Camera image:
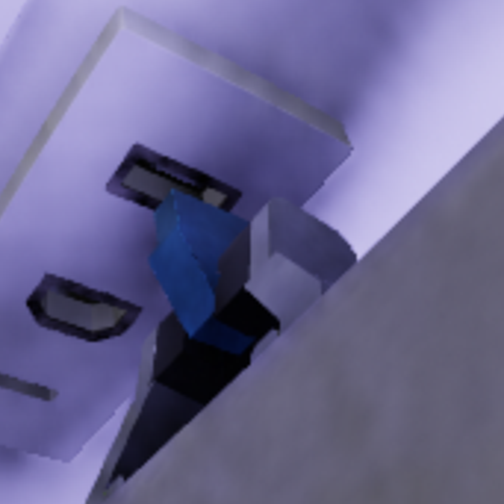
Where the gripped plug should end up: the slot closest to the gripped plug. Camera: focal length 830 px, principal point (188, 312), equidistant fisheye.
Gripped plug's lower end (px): (206, 219)
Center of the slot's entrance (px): (175, 190)
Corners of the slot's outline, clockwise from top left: (140, 156), (229, 196), (207, 222), (119, 185)
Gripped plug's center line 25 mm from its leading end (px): (228, 322)
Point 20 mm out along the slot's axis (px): (186, 264)
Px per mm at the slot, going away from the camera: 4.2
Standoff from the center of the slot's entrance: 8 mm
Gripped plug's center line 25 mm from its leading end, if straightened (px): (225, 321)
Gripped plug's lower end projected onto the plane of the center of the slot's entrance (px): (201, 192)
